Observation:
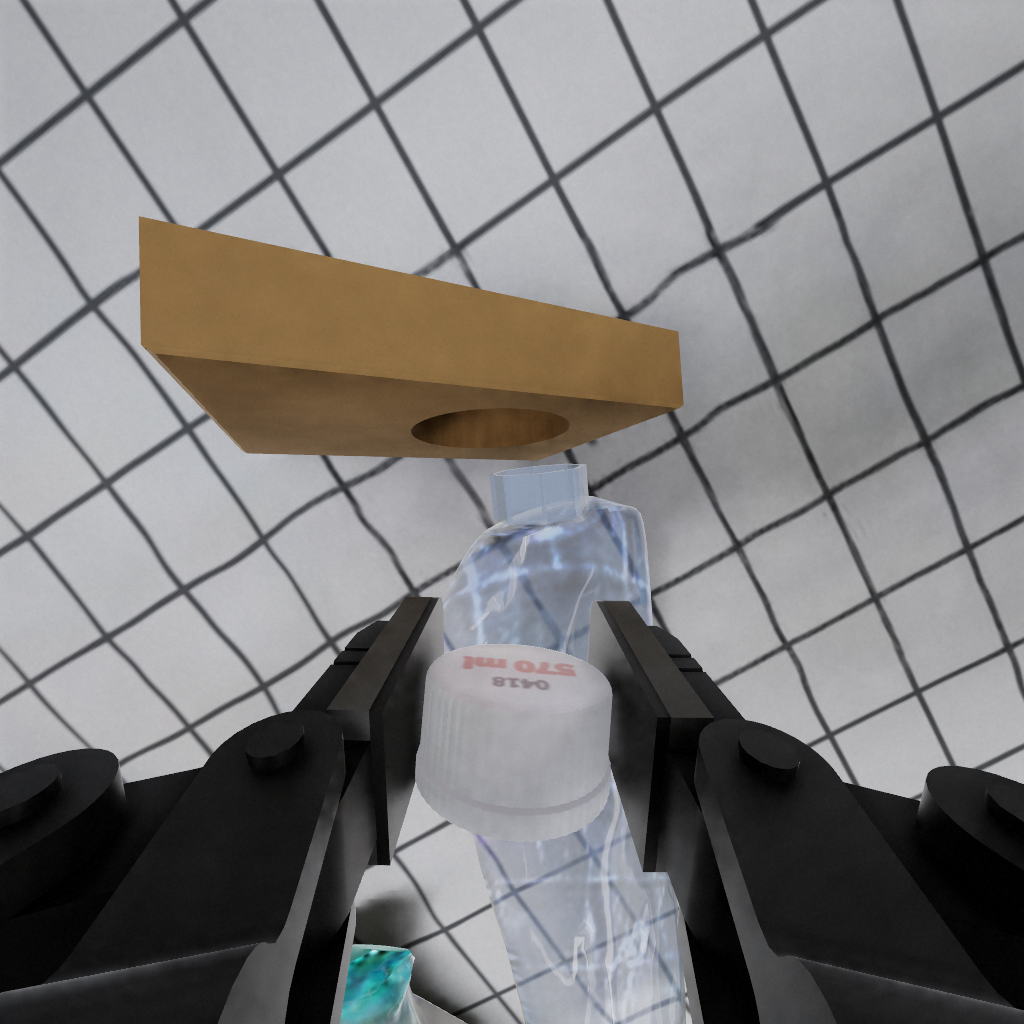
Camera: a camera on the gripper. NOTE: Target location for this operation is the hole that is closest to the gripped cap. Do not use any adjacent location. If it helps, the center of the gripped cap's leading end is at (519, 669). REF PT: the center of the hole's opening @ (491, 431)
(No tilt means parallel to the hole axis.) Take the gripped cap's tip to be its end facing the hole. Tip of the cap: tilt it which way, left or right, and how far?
8° to the left
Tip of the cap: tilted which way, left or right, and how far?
8° to the right
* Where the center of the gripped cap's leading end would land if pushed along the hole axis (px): (505, 414)
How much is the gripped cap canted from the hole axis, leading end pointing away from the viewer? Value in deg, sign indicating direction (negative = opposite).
-1
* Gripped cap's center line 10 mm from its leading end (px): (514, 728)
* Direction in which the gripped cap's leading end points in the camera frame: [0.08, -1.00, 0.03]
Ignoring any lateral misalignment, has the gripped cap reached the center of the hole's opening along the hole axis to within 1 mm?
No
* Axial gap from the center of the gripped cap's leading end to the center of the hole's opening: 43.9 mm
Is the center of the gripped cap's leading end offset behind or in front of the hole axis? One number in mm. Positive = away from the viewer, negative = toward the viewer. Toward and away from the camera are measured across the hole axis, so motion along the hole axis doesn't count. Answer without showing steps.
-12.3
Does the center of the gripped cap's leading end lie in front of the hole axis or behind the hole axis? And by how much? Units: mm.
12.3 mm in front
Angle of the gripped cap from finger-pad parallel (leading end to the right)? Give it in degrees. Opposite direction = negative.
4
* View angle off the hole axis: 76°
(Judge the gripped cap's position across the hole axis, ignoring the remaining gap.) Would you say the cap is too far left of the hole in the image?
No
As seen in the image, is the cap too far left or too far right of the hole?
Too far right
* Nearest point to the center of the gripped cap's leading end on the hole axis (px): (502, 648)
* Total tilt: 8°
